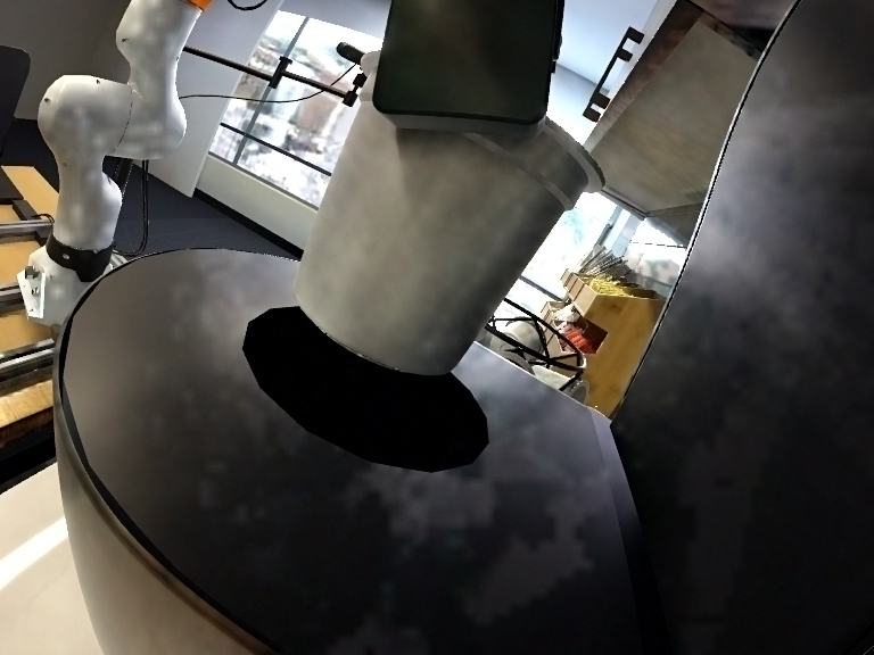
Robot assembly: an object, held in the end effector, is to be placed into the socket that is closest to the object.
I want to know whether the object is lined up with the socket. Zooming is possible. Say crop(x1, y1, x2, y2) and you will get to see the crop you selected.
crop(110, 80, 640, 610)
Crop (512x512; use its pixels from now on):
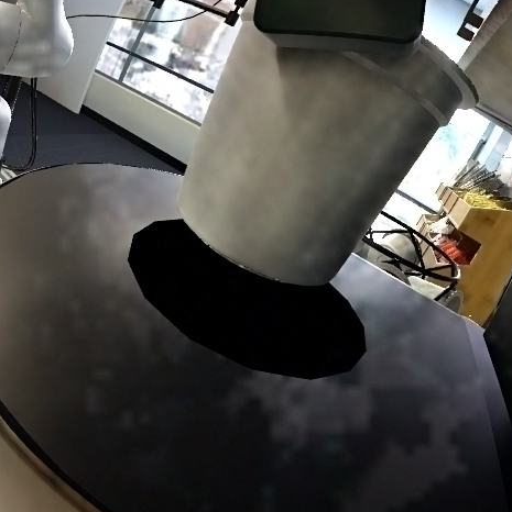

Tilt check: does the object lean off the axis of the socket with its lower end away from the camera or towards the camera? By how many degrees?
1° towards

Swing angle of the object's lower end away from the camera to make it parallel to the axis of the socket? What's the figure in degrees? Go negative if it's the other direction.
1

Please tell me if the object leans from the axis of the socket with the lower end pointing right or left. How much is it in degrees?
0°

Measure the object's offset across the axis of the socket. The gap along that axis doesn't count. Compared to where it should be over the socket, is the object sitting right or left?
left

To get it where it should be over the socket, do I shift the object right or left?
right
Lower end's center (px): (253, 240)
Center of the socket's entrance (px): (252, 285)
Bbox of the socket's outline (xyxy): [129, 219, 365, 379]
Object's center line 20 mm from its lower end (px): (298, 153)
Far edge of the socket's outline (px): (271, 244)
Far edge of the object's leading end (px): (266, 219)
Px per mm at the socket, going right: 4.6
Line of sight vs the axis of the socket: 63°
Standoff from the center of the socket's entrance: 9.8 mm
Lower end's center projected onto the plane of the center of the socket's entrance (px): (235, 278)
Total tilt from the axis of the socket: 1°
